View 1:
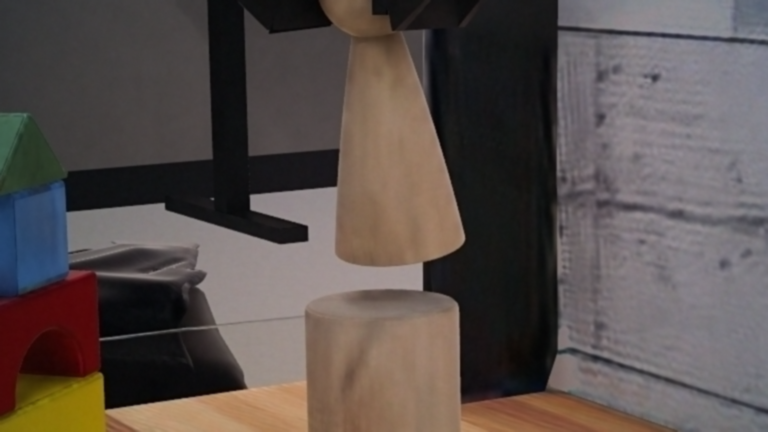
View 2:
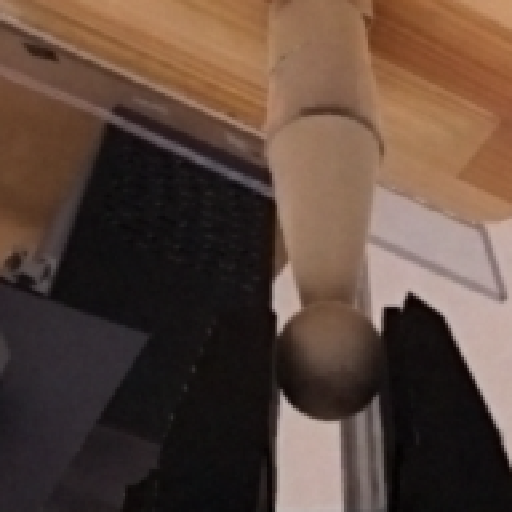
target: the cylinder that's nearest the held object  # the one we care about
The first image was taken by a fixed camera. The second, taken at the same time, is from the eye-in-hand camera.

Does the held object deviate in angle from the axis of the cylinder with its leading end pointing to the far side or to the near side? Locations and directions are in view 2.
Near side

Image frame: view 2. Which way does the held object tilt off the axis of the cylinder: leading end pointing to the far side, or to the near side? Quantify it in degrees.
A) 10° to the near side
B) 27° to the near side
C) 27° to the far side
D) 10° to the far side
A

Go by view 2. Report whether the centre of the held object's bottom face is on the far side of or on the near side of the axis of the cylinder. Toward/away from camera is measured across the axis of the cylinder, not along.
Near side
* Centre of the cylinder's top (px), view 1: (381, 301)
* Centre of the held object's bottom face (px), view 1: (400, 245)
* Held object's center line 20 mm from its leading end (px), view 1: (388, 143)
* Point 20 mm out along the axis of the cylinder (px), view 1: (379, 195)
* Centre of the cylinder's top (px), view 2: (324, 155)
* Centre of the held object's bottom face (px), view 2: (323, 153)
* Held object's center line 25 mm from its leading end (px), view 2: (326, 243)
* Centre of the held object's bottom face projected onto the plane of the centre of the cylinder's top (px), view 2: (323, 129)
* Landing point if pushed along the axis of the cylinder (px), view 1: (401, 294)
